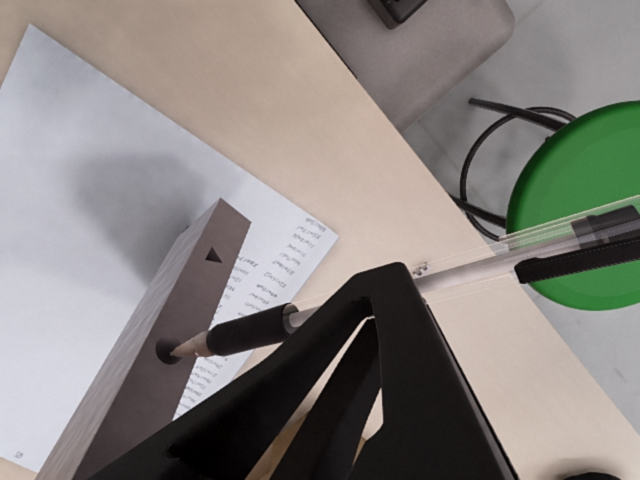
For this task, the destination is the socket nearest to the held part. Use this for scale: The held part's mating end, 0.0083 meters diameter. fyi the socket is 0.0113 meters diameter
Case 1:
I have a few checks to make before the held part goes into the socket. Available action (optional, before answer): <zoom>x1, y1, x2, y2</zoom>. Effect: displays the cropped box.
<zoom>70, 300, 210, 440</zoom>
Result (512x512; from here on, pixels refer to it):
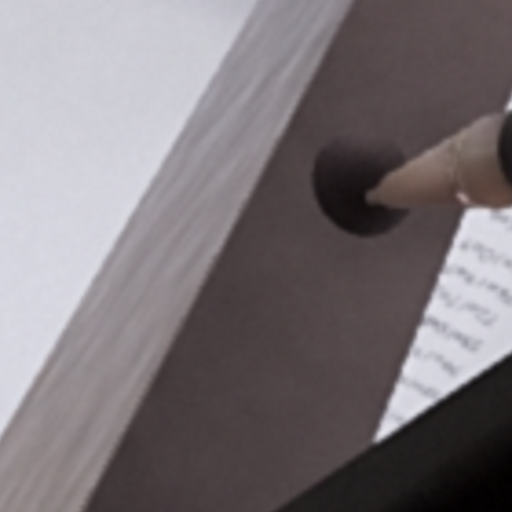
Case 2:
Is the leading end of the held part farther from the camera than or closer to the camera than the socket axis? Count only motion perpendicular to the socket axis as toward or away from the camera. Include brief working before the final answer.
Leading end at x=368, y=197, socket at x=364, y=182
Gap along the axis ≈ 10.0 mm
Pushed straight in, it lands at x=316, y=233
Its miss has a component of 68.4 px closer to the camera
Scale that way ≈ 9.12 px/mm
Offset = 68.4 / 9.12 = 7.5 mm
Answer: closer
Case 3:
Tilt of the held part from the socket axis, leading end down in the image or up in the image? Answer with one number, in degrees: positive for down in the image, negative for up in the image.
-13
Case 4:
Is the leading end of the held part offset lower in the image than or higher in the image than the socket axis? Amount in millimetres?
1.5 mm lower
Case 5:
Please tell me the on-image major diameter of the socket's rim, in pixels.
111
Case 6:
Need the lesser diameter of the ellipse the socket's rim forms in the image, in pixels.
99
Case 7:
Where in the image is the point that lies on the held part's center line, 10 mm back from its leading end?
x=440, y=178
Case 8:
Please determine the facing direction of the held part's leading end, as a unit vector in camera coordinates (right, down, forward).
[-0.83, 0.31, 0.47]
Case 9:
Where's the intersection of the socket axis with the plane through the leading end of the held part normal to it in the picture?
x=416, y=146
